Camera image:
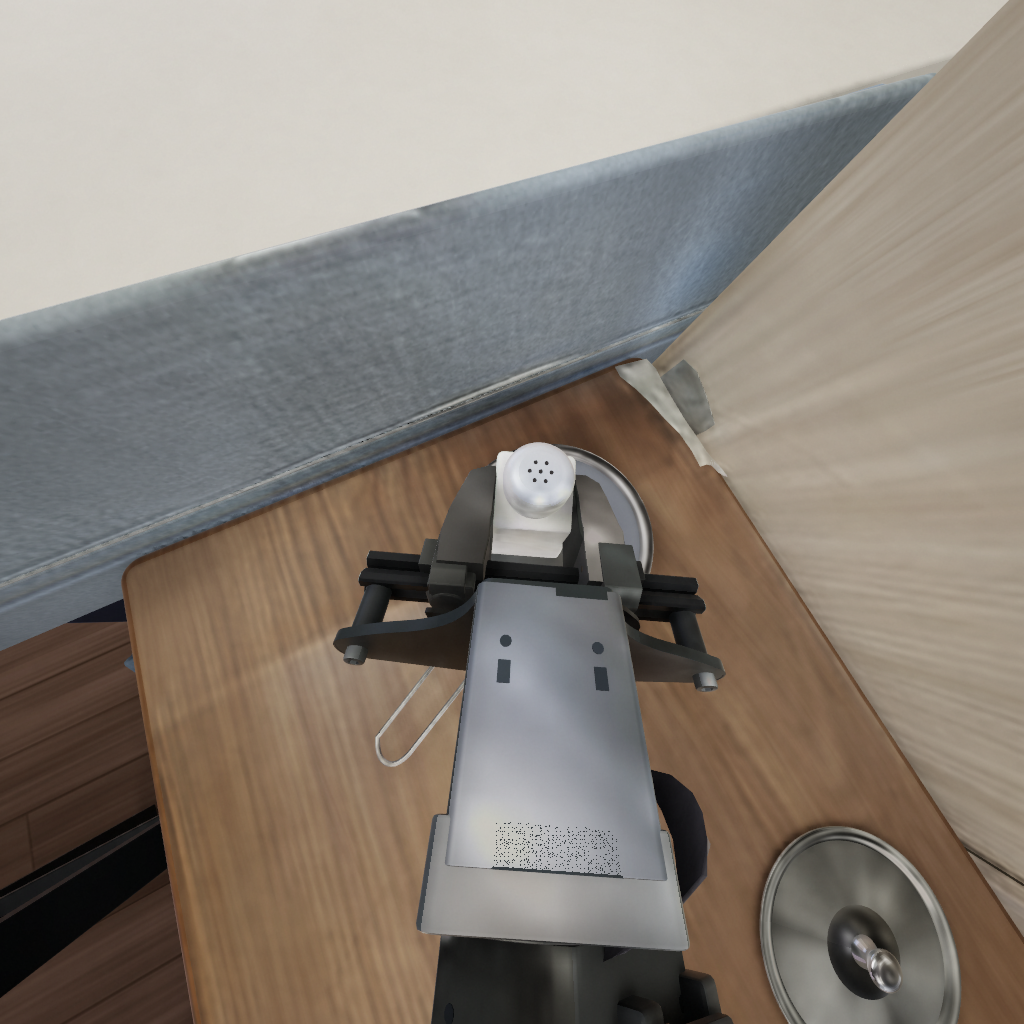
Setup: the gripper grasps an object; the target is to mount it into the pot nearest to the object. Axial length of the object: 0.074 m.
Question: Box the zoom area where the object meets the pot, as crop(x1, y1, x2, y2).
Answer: crop(240, 370, 680, 810)
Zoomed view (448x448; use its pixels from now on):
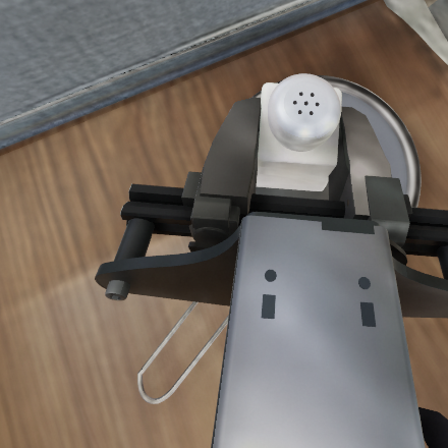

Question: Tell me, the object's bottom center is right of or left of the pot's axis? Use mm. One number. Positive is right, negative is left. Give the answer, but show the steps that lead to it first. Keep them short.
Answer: Bottom at [290, 154], pot at [319, 168]
Gap along the axis ≈ 3.7 mm
Pushed straight in, it lands at [289, 156]
Its miss has a component of 29.8 px left
Scale that way ≈ 2.02 px/mm
Offset = 29.8 / 2.02 = 14.8 mm
=> -14.8

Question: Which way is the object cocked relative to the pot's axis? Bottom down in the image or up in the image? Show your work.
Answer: Bottom at [290, 154]
50 mm back along its center line: [299, 126]
If it were straight, that would be at [301, 119]
The difference has a component of 6.4 px down in the image
At about 2.69 px/mm, that's 6.4 / 2.69 = 2.4 mm
Its top leans asin(2.4 / 50) = 3° that way, so its bottom points up in the image
=> Up

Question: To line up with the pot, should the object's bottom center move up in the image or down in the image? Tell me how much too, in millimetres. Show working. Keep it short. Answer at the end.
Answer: Bottom at [290, 154], pot at [319, 168]
Gap along the axis ≈ 3.7 mm
Pushed straight in, it lands at [289, 156]
Its miss has a component of 11.4 px up in the image
Scale that way ≈ 1.98 px/mm
Offset = 11.4 / 1.98 = 5.8 mm
=> Down, 5.8 mm

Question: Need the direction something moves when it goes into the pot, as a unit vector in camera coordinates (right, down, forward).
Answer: [-0.04, 0.27, 0.96]

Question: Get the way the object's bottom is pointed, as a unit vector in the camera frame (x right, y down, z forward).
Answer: [-0.02, 0.23, 0.97]

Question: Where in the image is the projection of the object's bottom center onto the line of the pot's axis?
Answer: [321, 166]
